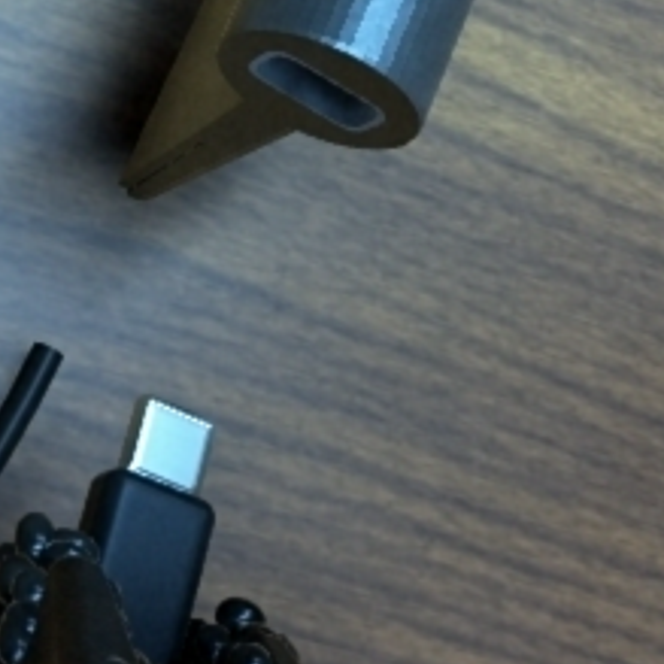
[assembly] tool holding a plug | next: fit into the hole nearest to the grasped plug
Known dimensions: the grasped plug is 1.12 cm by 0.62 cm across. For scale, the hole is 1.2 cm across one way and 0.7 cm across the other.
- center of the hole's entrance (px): (316, 92)
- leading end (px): (178, 407)
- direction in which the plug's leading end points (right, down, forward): [0.28, -0.86, 0.42]
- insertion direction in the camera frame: [0.41, -0.83, 0.37]
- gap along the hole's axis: 34 mm
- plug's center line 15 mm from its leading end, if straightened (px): (113, 559)
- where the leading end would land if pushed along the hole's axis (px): (311, 98)
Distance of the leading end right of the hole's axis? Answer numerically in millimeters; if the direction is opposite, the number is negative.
0
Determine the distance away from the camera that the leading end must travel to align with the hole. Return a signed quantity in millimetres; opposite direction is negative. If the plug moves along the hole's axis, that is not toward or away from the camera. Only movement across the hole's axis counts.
-2
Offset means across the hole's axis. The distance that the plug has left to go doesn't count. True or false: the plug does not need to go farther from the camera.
True
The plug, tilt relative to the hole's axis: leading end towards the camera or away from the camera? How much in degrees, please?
away, 2°
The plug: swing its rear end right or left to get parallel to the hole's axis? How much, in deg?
left, 8°
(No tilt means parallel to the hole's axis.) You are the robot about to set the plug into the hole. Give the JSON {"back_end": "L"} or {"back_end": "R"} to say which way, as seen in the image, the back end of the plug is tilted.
{"back_end": "R"}
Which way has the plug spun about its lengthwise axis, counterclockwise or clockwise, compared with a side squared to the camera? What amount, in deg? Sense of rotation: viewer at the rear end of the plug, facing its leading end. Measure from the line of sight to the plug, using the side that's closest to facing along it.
clockwise, 22°
